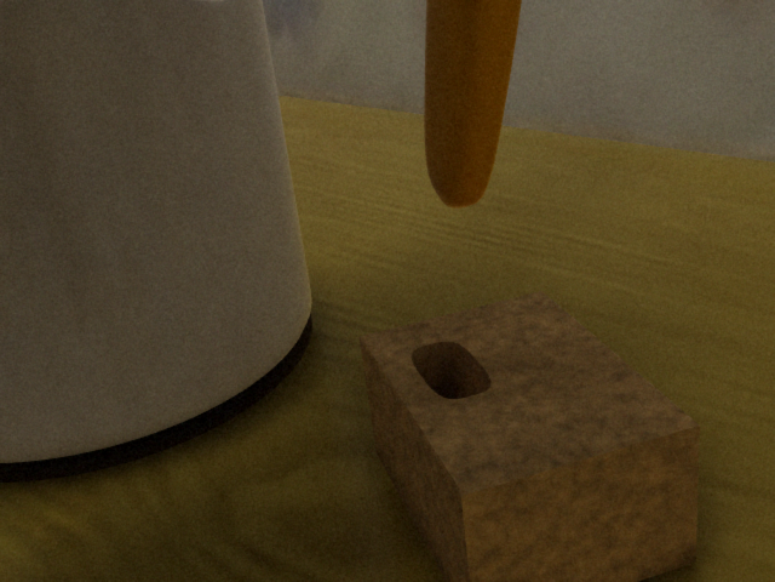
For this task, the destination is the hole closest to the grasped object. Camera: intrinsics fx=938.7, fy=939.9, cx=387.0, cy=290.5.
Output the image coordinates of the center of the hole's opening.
[449, 368]
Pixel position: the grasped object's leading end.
[453, 201]
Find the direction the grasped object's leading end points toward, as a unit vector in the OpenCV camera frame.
[-0.05, 0.88, 0.47]
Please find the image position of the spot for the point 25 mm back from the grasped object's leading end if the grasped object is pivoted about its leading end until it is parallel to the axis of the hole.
[440, 59]
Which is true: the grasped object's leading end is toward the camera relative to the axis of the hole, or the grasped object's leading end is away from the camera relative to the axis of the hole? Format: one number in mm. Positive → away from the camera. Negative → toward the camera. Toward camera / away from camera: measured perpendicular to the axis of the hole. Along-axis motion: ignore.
-2.5
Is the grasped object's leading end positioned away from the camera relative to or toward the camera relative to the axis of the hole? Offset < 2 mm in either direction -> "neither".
toward
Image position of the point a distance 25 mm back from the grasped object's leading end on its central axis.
[466, 60]
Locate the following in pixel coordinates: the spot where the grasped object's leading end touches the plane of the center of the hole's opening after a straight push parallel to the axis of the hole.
[469, 373]
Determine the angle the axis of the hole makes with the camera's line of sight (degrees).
60 degrees
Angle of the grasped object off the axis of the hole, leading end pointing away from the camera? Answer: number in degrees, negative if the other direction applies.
3
